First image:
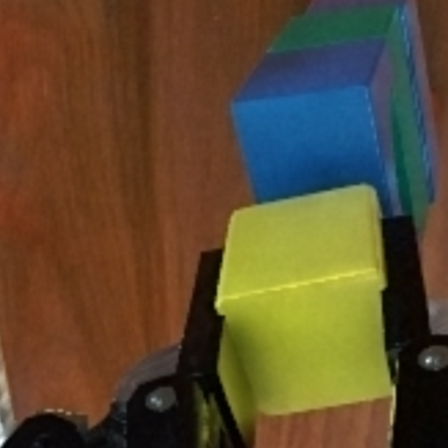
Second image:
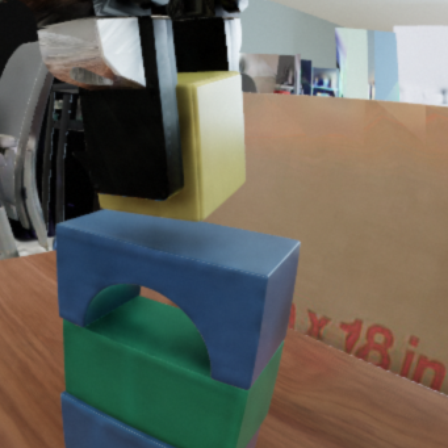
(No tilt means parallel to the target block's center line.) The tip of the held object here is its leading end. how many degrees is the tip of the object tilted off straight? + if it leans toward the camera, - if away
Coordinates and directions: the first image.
-3°

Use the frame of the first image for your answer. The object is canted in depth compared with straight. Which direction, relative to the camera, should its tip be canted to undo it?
Toward the camera

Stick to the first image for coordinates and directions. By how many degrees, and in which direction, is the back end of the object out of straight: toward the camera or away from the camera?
3°, toward the camera

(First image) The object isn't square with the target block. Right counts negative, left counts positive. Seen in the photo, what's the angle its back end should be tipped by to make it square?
10°

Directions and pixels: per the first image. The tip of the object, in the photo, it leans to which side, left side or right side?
left
